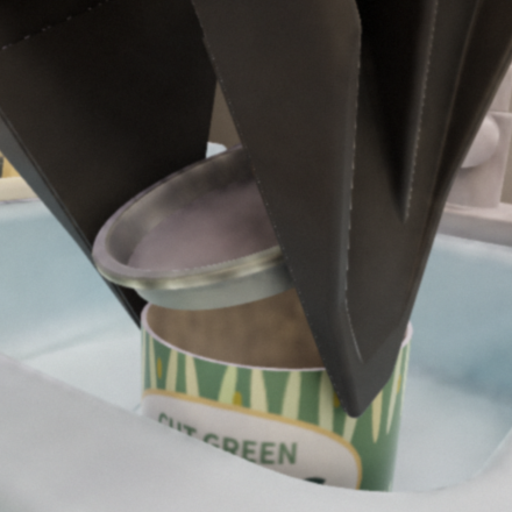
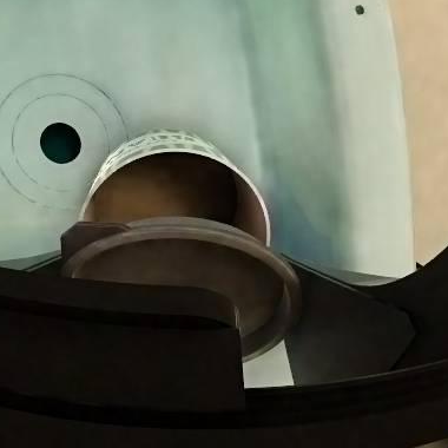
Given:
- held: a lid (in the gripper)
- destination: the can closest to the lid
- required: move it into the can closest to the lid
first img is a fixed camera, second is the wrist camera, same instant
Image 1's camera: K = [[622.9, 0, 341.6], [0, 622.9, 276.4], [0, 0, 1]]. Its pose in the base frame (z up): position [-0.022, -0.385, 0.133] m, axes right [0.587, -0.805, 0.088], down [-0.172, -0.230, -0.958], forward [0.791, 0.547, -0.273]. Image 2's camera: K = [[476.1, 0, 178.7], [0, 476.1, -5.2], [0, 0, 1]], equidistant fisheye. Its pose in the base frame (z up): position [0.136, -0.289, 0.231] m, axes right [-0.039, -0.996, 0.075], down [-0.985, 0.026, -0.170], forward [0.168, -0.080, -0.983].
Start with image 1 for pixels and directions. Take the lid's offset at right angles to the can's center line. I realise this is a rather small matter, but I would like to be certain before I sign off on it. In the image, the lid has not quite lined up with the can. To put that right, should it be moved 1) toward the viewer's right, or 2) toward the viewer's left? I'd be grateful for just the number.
1
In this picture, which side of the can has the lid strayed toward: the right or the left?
It has strayed toward the left.
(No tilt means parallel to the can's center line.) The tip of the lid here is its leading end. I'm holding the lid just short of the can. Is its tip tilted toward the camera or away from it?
Away from the camera.
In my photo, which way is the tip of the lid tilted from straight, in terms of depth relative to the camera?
Away from the camera
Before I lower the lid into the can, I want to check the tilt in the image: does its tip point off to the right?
Yes
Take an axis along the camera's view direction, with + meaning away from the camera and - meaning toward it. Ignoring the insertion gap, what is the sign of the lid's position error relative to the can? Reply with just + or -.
-
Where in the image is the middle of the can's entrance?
[280, 315]
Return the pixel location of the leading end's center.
[260, 230]
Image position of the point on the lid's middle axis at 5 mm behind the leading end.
[253, 209]
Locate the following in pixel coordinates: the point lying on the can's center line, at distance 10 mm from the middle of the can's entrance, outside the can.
[282, 273]
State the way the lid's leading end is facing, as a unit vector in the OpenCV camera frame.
[0.26, 0.83, 0.50]
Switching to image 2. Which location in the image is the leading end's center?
[178, 289]
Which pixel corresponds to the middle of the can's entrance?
[174, 241]
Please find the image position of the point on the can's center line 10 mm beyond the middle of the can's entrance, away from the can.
[176, 252]
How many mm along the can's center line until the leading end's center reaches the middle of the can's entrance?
20.9 mm
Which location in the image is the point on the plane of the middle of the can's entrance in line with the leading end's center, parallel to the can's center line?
[173, 262]
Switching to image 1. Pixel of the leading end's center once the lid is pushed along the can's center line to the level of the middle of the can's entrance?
[256, 321]
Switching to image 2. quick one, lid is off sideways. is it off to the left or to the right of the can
to the left
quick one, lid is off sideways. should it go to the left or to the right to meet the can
to the right
